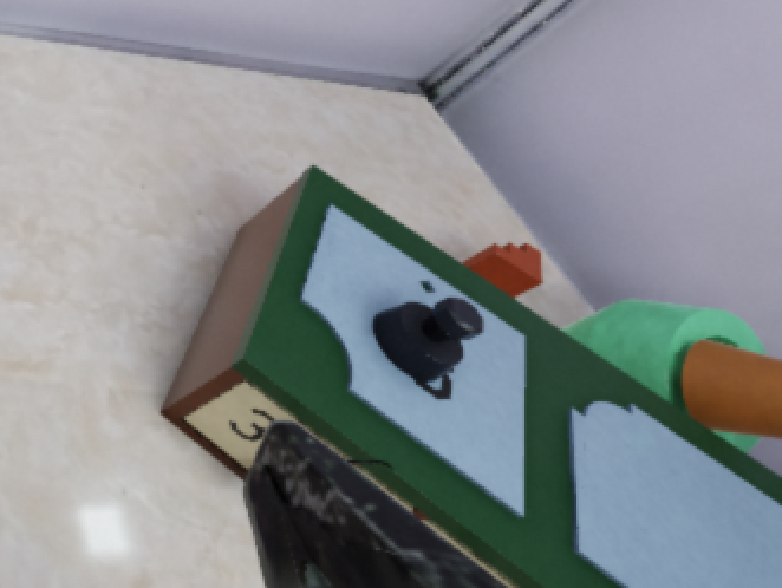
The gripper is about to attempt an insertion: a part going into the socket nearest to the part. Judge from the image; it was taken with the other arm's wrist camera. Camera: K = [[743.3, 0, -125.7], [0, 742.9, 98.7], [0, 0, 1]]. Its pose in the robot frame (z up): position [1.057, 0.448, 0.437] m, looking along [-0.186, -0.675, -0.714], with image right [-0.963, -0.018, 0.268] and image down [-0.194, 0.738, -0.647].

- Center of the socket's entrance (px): [721, 383]
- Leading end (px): [706, 384]
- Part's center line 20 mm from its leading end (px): [746, 392]
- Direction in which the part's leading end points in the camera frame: [-0.34, 0.09, 0.94]
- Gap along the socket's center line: 4.6 mm
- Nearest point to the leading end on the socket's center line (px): [729, 384]
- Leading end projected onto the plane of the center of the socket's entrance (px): [698, 382]
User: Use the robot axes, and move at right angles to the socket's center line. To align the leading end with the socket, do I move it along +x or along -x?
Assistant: -x
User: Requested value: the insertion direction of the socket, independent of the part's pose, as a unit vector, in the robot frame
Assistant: [0.00, -0.57, -0.82]
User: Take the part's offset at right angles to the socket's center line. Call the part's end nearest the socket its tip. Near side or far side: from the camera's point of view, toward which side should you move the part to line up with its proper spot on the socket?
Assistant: Far side
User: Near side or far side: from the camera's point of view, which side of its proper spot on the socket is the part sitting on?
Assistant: Near side
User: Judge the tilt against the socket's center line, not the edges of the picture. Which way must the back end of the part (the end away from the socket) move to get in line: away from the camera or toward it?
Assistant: Toward it
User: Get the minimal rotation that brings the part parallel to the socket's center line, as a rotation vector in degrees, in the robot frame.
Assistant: [0, 7, -5]
